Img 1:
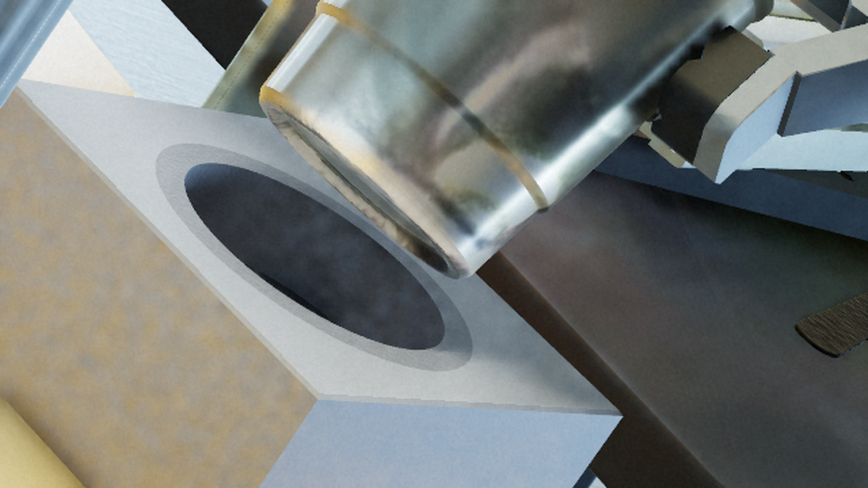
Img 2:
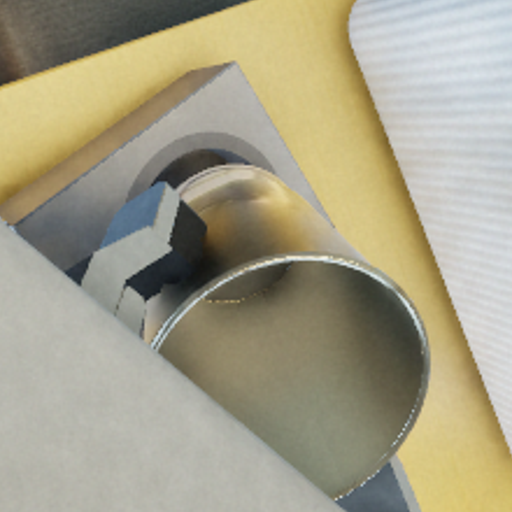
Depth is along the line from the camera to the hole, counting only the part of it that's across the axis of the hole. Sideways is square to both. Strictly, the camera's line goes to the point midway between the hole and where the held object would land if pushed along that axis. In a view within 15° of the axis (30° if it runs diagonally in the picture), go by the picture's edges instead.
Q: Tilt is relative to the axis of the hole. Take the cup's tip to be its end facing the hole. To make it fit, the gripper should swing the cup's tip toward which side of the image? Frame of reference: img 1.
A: Right
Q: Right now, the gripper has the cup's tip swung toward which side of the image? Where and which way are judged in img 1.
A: Left
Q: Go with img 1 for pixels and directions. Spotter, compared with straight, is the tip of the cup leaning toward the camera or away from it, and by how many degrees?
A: Toward the camera, 24°
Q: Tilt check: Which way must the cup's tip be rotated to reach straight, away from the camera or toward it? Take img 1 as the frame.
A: The tip must be rotated 24° away from the camera.
